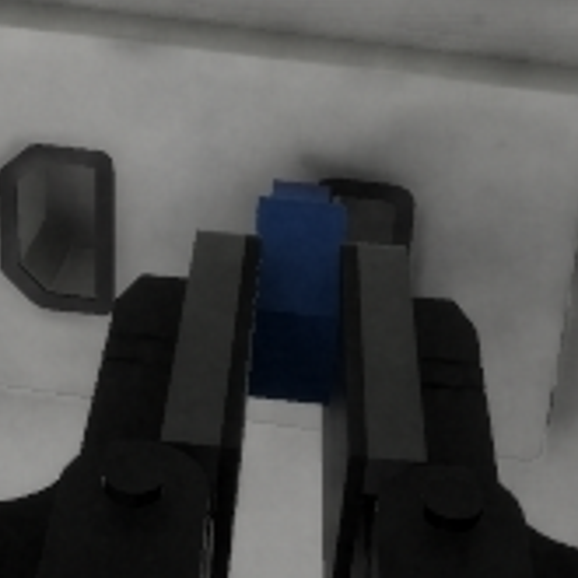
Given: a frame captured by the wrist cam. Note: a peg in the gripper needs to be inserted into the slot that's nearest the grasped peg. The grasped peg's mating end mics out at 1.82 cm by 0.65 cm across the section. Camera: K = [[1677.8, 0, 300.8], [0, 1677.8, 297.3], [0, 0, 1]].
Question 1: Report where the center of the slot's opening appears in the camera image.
(357, 269)
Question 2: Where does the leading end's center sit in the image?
(293, 256)
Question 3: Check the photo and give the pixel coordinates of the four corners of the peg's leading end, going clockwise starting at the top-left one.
(272, 179), (329, 185), (313, 331), (258, 326)
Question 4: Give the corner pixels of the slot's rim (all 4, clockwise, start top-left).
(332, 194), (396, 202), (382, 341), (321, 333)
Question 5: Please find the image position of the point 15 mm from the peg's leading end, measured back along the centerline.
(292, 310)
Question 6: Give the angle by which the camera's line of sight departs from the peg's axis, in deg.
22.2
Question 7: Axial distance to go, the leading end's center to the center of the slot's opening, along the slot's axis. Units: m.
0.0065 m
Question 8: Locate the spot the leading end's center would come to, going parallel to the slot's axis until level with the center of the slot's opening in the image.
(302, 229)
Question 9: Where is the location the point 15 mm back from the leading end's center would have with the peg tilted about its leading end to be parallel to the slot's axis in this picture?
(271, 328)
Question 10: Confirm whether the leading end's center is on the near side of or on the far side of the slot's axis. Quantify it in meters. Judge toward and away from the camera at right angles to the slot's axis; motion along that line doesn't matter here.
0.0033 m to the near side
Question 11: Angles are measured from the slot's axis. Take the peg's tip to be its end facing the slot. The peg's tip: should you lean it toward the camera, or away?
toward
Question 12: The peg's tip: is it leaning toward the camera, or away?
away
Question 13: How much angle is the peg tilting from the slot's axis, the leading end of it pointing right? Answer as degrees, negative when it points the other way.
-6.4
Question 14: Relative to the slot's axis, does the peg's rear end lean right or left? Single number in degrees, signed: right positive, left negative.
6.4
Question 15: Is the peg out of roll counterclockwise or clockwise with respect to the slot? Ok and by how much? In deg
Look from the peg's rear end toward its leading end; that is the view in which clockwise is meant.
1.6° clockwise
